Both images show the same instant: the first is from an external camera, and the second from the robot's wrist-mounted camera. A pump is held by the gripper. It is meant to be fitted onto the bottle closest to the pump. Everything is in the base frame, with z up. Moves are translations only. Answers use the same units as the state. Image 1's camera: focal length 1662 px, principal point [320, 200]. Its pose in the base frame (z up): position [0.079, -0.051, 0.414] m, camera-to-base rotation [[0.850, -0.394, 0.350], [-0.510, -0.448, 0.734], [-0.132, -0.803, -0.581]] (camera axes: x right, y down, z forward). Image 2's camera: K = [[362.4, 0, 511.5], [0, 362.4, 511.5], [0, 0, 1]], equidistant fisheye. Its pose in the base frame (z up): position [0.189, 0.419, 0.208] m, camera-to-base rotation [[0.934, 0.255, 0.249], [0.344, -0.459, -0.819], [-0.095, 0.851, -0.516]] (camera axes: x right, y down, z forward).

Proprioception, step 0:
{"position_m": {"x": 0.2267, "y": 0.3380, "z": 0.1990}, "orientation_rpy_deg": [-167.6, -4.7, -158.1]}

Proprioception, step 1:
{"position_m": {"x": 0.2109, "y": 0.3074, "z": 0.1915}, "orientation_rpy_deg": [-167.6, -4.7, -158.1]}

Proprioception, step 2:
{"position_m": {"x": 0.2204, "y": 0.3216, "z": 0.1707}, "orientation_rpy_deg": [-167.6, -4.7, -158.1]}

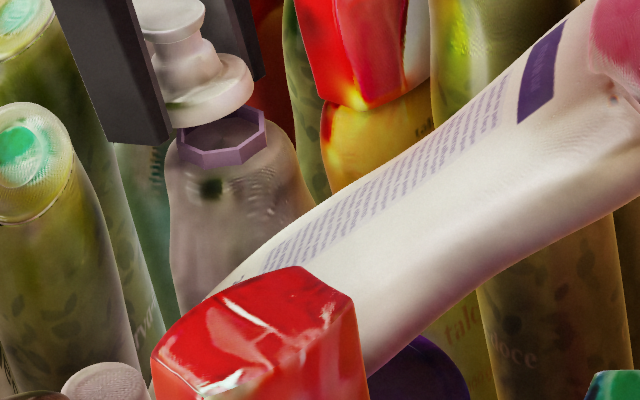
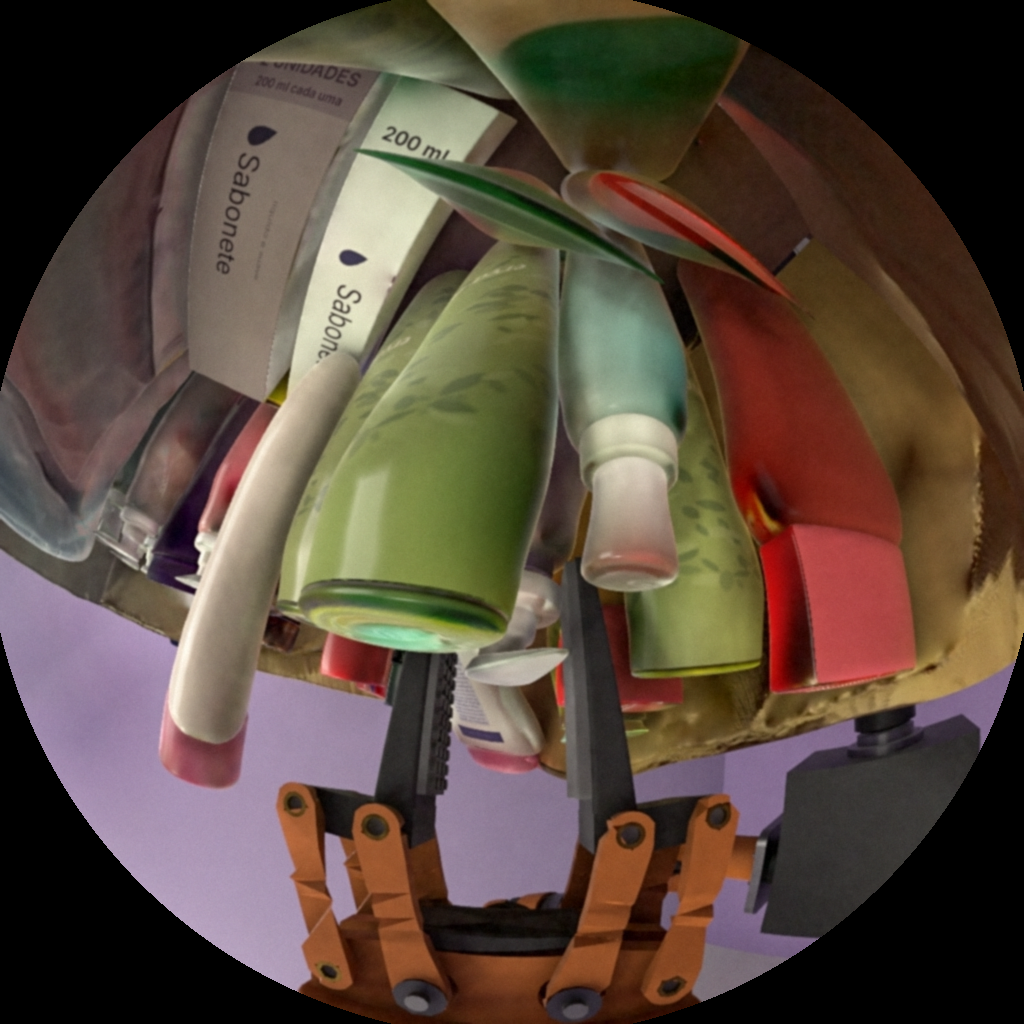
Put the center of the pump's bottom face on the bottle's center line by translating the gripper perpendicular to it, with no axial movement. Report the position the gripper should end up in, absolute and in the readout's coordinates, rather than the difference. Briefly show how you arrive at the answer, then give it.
Now at {"x": 0.2204, "y": 0.3216, "z": 0.1707}
Move by {"x": 0.0017, "y": -0.0057, "z": 0.0000}
x: 0.2204 + 0.0017 = 0.2221
y: 0.3216 - 0.0057 = 0.3159
z: 0.1707 + 0.0000 = 0.1707
=> {"x": 0.2221, "y": 0.3159, "z": 0.1707}
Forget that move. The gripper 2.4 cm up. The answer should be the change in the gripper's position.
{"x": 0.0000, "y": 0.0000, "z": 0.0240}
